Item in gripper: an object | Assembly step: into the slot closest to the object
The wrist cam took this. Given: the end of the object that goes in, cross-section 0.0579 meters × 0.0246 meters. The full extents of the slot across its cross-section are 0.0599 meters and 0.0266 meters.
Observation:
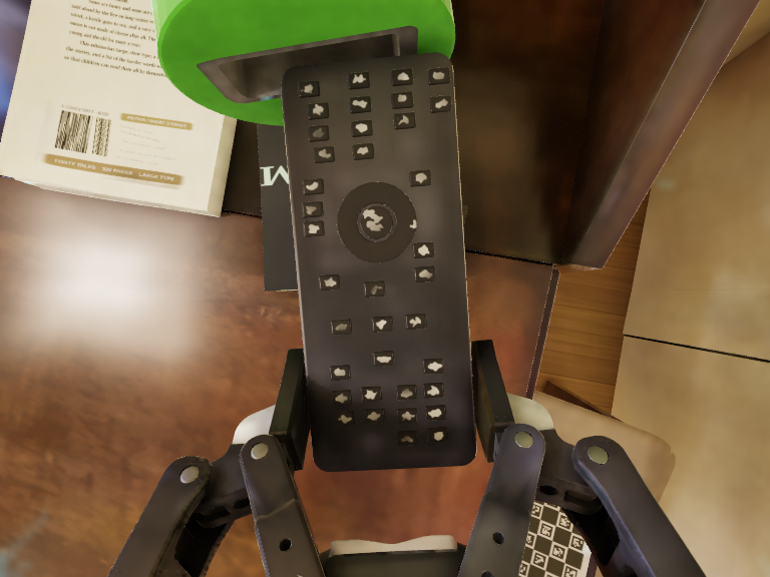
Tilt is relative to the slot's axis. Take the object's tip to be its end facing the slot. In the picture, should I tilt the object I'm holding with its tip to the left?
Yes
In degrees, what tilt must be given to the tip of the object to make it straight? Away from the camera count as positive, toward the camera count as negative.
+5°
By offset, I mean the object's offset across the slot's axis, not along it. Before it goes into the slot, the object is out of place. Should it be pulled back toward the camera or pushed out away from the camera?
Pulled back
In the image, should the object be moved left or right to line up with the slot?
Left
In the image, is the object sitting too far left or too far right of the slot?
Right
